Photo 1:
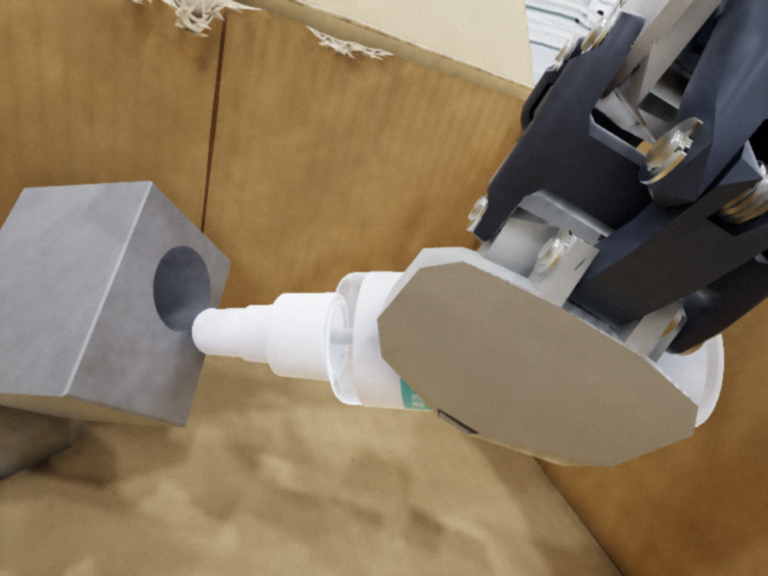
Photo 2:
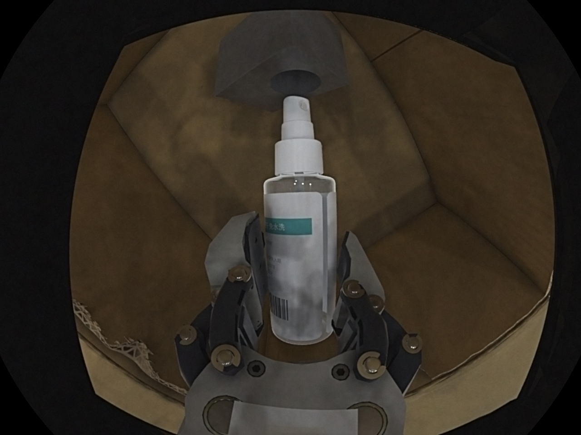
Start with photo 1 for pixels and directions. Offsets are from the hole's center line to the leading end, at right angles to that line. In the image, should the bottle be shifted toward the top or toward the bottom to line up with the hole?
Toward the top
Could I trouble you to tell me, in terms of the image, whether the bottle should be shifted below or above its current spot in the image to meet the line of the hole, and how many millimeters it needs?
Above, 13 mm
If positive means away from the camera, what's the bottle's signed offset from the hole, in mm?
+7 mm
